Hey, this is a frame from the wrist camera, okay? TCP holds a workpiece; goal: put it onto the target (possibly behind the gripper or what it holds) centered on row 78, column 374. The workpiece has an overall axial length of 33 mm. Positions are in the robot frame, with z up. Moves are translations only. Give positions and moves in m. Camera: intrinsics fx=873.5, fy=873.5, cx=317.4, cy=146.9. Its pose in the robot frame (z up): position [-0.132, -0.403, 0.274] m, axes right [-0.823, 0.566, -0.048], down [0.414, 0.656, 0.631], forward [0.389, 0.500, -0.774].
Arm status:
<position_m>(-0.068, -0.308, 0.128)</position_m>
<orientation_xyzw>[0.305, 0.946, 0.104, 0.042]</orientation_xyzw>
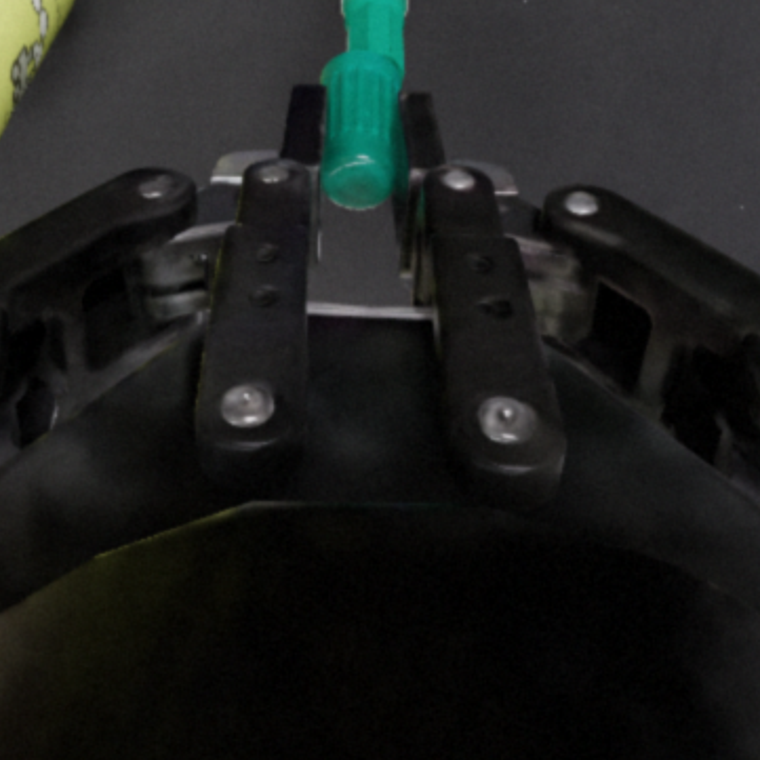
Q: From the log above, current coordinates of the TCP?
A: (-0.068, -0.308, 0.128)
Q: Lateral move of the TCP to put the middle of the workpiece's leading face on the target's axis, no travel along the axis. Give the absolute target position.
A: (-0.071, -0.307, 0.128)
